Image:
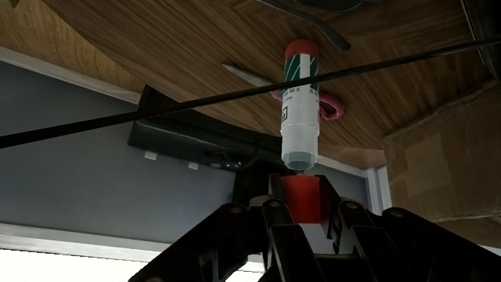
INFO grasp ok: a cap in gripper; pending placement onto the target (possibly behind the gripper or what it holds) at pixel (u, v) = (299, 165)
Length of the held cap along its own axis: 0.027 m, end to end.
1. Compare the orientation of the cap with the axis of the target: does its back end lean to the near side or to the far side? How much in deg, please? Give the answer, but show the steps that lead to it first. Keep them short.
If it were straight, the cap would be seen about 71° from end-on
It's seen about 80° from end-on
Its back end leans 80 - 71 = 9° to the far side, so its leading end points to the near side
Answer: Far side, 9°
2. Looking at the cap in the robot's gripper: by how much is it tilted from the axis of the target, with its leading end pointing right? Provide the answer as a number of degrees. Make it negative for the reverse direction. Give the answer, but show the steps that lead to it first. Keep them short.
Leading end at (297, 179)
20 mm back along its center line: (299, 212)
If it were straight, that would be at (297, 211)
The difference has a component of 2.0 px right
At about 1.7 px/mm, that's 2.0 / 1.7 = 1.2 mm
Its back end leans asin(1.2 / 20) = 3° that way, so its leading end points left
Answer: -3
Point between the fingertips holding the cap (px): (295, 188)
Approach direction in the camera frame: [0.11, -0.89, 0.45]
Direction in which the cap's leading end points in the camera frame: [0.02, -0.95, 0.31]
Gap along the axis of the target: 10.4 mm
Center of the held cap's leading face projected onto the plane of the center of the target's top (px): (298, 163)
